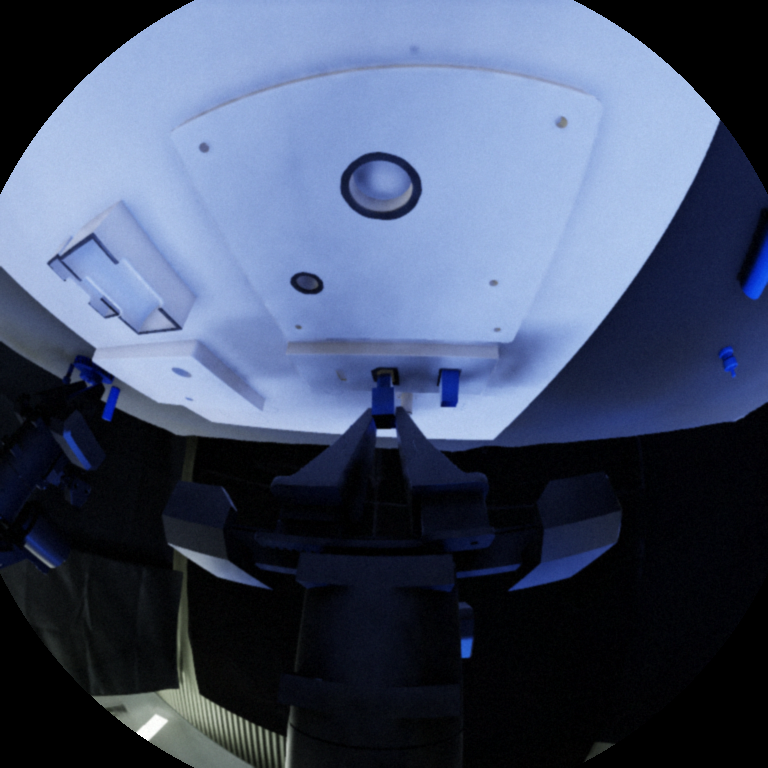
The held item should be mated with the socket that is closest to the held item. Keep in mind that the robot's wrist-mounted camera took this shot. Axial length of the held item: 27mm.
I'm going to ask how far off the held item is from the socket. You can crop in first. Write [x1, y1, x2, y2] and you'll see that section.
[330, 350, 430, 450]
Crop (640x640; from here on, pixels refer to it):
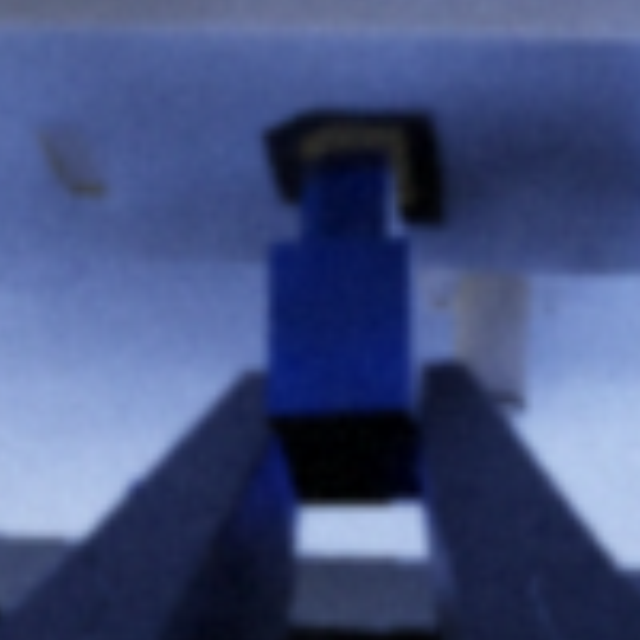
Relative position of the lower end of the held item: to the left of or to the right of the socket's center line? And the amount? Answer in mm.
0 mm
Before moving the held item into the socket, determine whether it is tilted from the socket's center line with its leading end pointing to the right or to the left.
Left
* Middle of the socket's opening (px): (359, 169)
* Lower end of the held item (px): (353, 197)
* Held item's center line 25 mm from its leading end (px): (352, 445)
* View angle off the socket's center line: 64.6 degrees
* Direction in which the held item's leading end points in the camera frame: [0.00, -0.86, 0.51]
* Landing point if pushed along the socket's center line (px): (354, 178)
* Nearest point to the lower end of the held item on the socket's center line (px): (357, 189)
